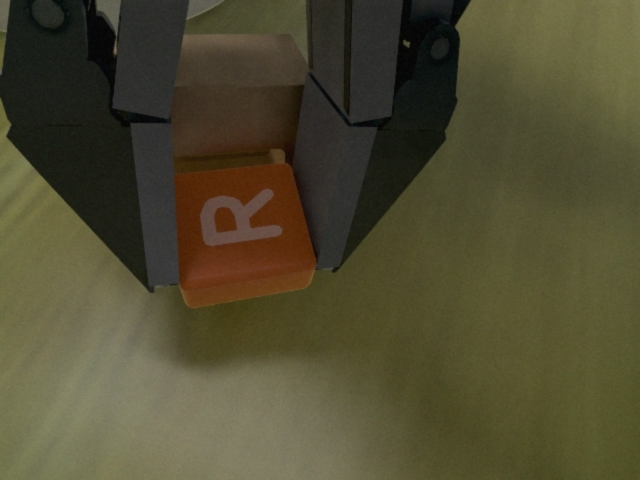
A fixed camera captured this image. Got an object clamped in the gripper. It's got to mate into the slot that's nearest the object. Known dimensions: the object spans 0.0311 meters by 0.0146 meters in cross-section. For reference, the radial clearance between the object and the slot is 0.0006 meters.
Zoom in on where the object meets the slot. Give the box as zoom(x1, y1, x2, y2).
zoom(50, 30, 330, 310)
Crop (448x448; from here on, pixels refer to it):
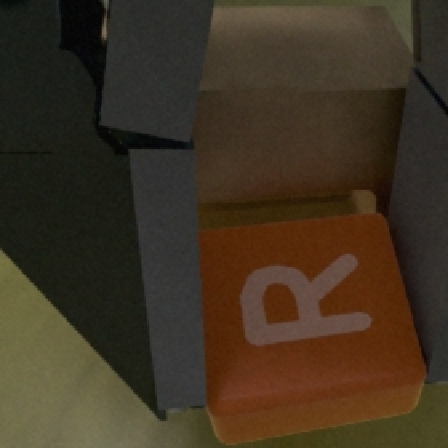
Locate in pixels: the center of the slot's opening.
(284,233)
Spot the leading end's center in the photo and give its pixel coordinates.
(290,243)
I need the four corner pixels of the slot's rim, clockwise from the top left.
(181,204), (376,188), (372,258), (195,277)
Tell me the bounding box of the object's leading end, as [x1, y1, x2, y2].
[186, 206, 384, 278]
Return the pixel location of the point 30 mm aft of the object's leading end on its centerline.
(321,408)
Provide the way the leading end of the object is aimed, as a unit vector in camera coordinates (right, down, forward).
[-0.24, -0.87, 0.44]
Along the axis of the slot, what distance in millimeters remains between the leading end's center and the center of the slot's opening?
7 mm
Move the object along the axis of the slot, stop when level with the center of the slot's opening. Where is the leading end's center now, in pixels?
(284,218)
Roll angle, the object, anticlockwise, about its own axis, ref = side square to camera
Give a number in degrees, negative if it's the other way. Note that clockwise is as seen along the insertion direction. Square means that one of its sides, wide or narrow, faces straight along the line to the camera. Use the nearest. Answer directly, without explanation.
-4
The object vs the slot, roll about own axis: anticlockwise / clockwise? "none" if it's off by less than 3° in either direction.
none
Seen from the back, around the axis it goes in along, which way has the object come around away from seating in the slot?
Counterclockwise
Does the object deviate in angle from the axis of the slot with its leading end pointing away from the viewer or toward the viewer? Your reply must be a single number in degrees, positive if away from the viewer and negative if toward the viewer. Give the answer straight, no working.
-15
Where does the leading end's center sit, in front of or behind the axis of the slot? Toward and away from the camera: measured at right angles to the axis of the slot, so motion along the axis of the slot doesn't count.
in front
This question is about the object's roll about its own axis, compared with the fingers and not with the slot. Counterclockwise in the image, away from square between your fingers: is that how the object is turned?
Yes
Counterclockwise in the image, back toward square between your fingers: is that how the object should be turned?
No
